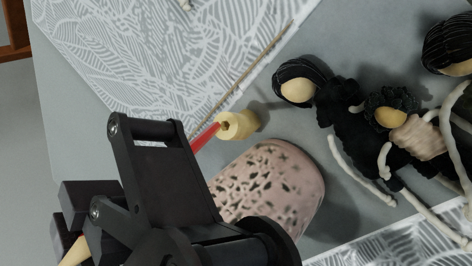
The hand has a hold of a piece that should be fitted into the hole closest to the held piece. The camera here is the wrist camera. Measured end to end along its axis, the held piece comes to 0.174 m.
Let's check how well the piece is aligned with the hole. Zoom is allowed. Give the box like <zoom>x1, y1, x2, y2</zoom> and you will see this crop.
<zoom>170, 70, 270, 170</zoom>
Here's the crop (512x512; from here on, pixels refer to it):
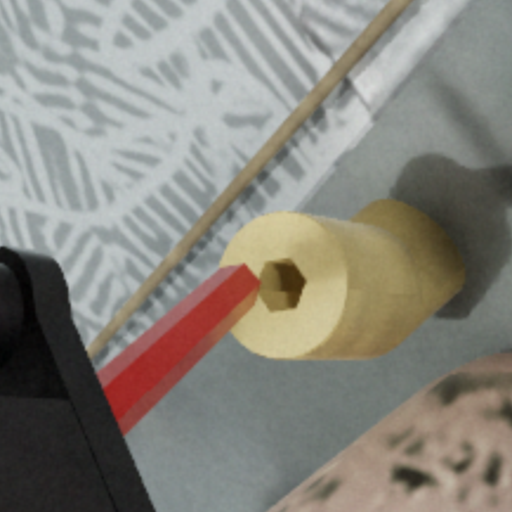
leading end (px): [238, 285]
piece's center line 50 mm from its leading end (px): [134, 382]
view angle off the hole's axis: 27°
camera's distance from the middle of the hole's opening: 26.0 cm
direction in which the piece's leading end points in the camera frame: [0.19, -0.25, 0.95]
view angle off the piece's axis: 20°
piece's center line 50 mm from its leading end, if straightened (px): [42, 268]
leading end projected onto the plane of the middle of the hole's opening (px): [270, 287]

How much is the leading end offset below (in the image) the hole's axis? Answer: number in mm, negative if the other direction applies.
0.6

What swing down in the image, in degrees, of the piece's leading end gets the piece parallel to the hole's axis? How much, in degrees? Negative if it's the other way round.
14

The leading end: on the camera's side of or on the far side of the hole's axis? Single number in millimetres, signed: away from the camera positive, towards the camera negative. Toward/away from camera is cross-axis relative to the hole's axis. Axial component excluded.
1.8

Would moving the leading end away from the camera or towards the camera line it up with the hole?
towards

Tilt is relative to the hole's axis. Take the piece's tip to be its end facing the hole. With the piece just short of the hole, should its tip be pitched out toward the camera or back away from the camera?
Out toward the camera

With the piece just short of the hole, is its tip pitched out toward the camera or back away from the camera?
Back away from the camera
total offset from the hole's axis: 1.8 mm
